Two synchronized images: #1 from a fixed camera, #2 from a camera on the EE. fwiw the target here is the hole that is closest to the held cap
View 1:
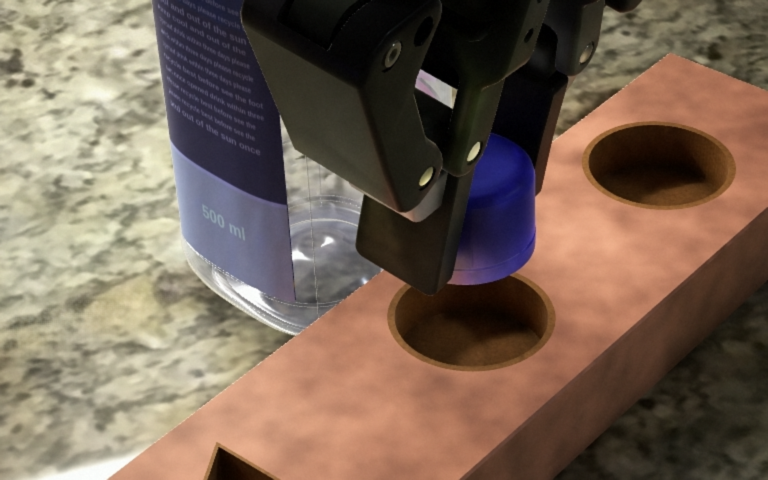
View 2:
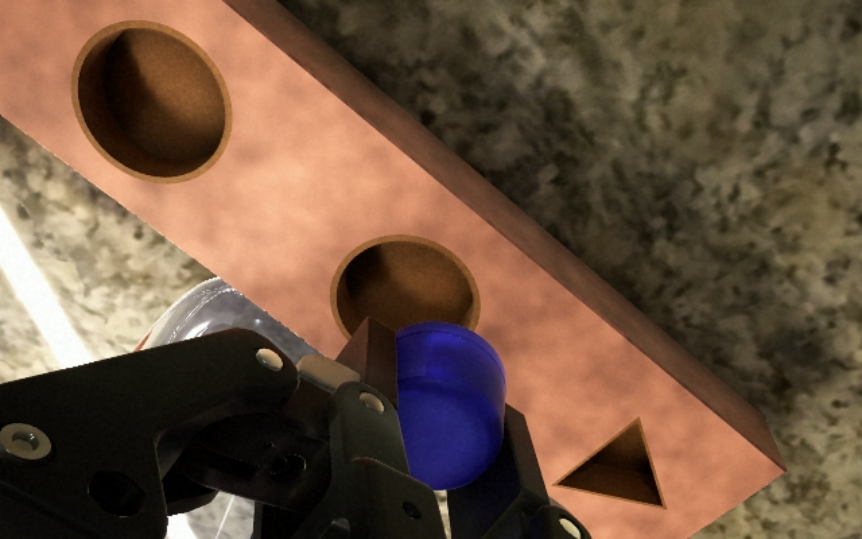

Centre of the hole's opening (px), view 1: (471, 316)
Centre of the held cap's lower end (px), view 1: (465, 242)
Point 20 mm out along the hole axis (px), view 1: (471, 248)
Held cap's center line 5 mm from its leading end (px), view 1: (465, 224)
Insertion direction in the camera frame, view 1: [0.02, 0.79, 0.61]
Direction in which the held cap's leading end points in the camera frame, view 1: [0.03, 0.80, 0.61]
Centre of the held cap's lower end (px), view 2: (437, 379)
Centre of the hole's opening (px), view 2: (404, 304)
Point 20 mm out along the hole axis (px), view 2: (393, 344)
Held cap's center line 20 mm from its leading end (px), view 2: (428, 436)
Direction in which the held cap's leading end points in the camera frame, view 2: [0.10, -0.45, 0.89]
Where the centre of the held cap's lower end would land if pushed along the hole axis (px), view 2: (448, 312)
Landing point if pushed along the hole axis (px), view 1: (464, 348)
